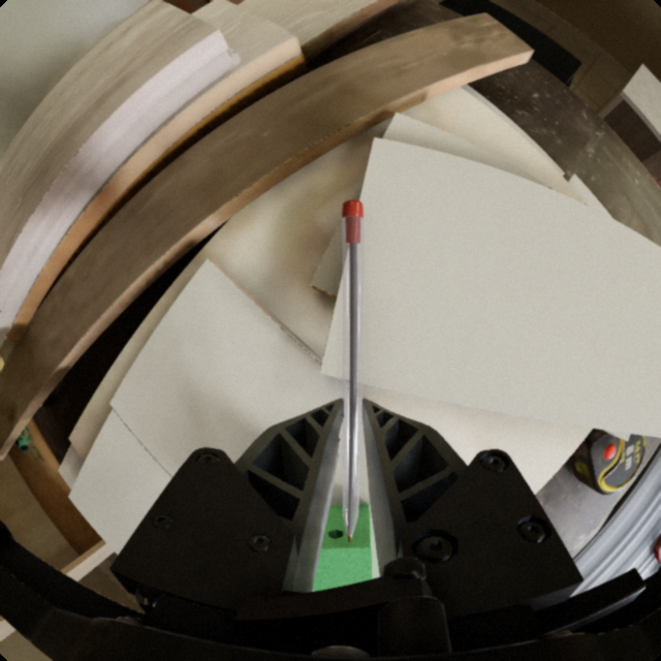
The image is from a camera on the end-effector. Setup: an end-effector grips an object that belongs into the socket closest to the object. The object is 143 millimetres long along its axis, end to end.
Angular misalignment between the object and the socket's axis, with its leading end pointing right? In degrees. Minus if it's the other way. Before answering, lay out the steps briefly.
Leading end at (349, 542)
50 mm back along its center line: (351, 458)
If it were straight, that would be at (341, 447)
The difference has a component of 8.0 px right
At about 2.5 px/mm, that's 8.0 / 2.5 = 3.2 mm
Its rear end leans asin(3.2 / 50) = 4° that way, so its leading end points left
Final answer: -4
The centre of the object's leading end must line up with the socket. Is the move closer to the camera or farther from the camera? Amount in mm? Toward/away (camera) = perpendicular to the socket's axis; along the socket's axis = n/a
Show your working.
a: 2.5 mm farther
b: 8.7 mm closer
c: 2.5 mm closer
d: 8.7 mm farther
Leading end at (349, 542), socket at (335, 534)
Gap along the axis ≈ 0.6 mm
Pushed straight in, it lands at (349, 543)
Its miss has a component of 10.1 px closer to the camera
Scale that way ≈ 1.16 px/mm
Offset = 10.1 / 1.16 = 8.7 mm
Final answer: d
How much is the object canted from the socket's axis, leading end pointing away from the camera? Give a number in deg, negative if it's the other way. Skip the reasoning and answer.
12
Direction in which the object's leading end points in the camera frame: [0.01, 0.98, 0.19]
